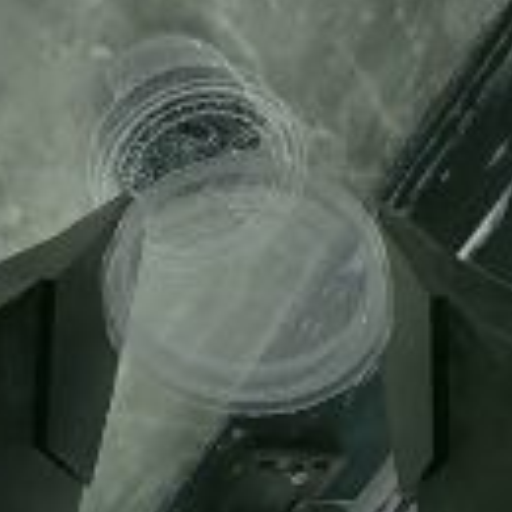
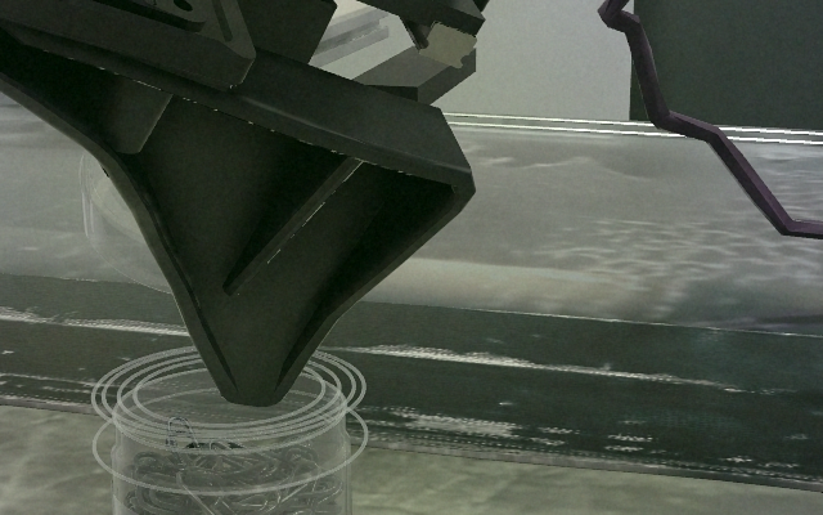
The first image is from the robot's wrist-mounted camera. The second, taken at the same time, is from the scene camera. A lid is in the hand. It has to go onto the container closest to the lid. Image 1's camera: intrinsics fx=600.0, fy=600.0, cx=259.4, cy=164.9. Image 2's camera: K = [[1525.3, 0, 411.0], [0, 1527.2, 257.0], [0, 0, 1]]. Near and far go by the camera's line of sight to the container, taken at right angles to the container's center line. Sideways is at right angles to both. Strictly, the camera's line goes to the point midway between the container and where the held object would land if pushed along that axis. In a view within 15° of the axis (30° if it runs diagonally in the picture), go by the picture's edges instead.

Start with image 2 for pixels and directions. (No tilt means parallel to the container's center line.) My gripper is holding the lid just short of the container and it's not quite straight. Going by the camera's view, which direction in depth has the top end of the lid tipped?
Toward the camera
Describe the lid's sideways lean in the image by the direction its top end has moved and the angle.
Right, 2°
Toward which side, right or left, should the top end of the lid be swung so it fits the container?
left
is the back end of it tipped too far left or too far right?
right
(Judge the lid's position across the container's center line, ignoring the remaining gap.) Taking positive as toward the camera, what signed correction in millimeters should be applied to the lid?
-2.1 mm
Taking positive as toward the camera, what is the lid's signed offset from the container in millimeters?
+2.1 mm
